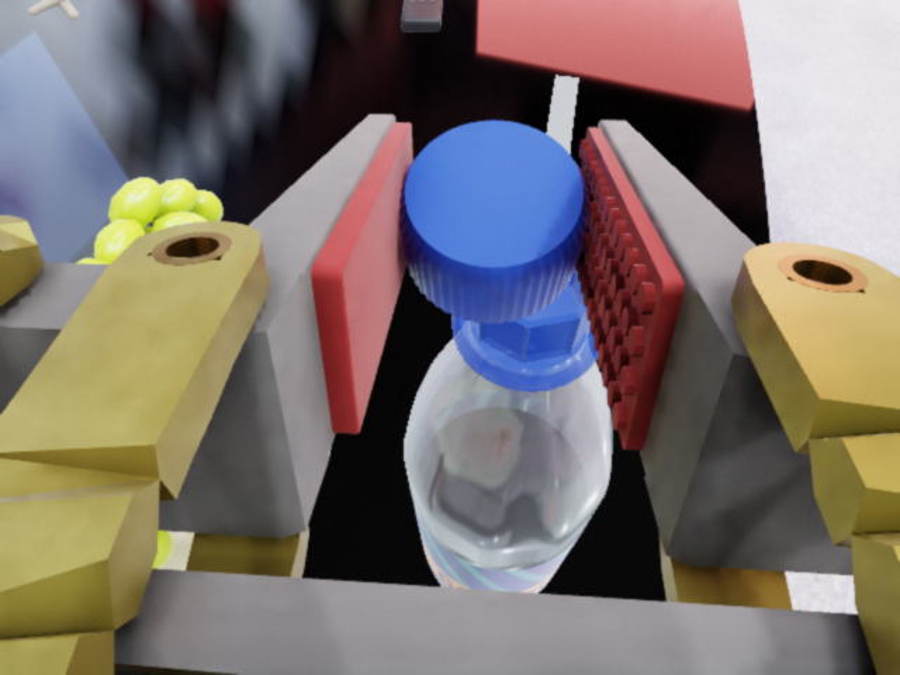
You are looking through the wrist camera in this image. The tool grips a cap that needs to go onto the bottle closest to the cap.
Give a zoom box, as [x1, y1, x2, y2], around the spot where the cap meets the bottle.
[270, 80, 630, 440]
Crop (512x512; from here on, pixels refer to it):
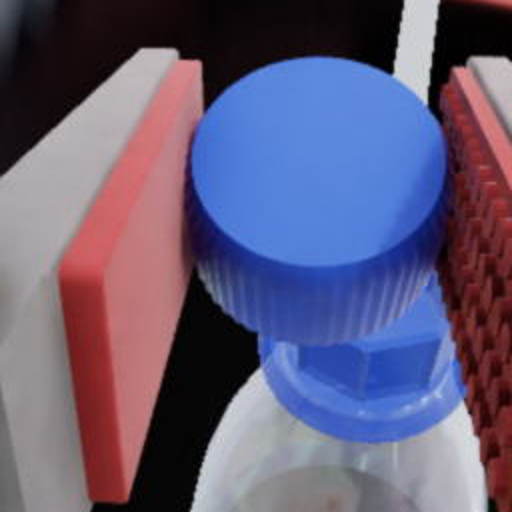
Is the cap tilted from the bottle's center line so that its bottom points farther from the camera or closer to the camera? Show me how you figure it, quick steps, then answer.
If it were straight, the cap would be seen about 41° from end-on
It's seen about 32° from end-on
Its upper end leans 41 - 32 = 9° closer to the camera, so its bottom points farther from the camera
So: Farther
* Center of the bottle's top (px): (378, 273)
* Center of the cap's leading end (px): (314, 235)
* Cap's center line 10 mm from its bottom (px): (316, 188)
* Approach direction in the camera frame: [0.02, 0.53, 0.85]
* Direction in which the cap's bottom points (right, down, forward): [0.04, 0.39, 0.92]
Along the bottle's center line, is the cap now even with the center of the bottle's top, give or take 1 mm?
No
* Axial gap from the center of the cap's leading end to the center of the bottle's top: 6.8 mm
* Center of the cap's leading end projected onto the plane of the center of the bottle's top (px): (312, 270)
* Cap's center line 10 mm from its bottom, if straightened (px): (317, 177)
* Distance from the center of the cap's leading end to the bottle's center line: 8.7 mm
